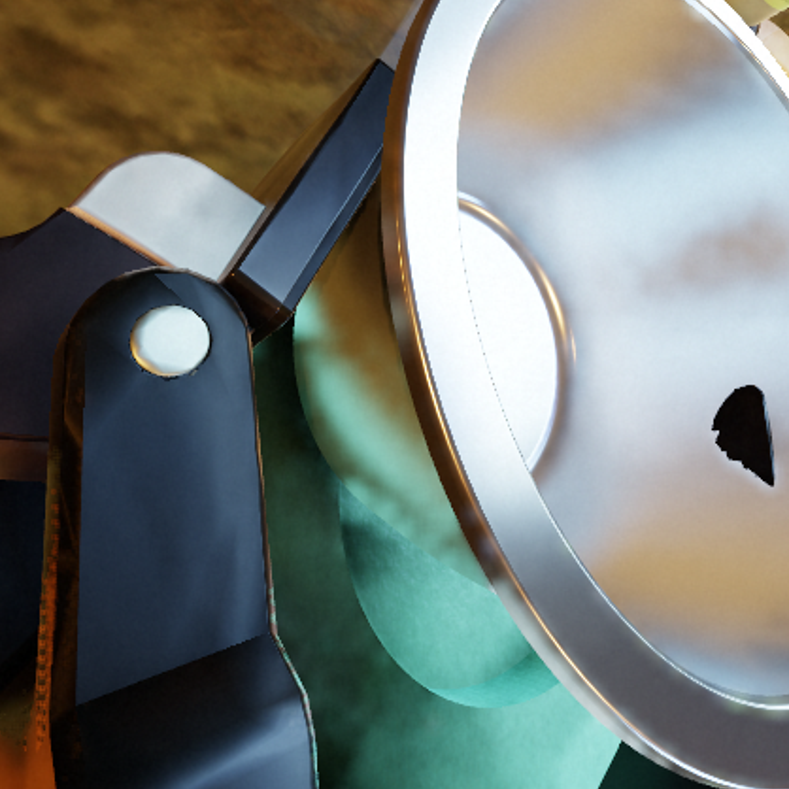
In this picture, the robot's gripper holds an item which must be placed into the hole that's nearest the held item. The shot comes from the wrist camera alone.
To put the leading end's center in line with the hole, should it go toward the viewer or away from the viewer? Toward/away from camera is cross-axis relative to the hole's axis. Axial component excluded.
away
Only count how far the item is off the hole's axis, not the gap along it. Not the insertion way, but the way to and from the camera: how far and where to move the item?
10.8 mm farther from the camera
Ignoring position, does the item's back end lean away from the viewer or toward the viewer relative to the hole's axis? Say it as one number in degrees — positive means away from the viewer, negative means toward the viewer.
0
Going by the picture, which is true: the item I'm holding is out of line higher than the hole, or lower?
higher
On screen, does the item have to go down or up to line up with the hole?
Down
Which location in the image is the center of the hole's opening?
(512, 470)
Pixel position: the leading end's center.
(449, 345)
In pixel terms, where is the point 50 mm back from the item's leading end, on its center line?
(683, 279)
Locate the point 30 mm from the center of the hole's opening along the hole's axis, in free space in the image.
(645, 465)
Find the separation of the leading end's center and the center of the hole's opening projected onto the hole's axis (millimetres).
0.4 mm
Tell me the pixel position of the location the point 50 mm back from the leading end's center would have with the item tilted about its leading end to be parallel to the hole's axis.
(682, 278)
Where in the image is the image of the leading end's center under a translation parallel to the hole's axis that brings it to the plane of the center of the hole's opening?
(448, 345)
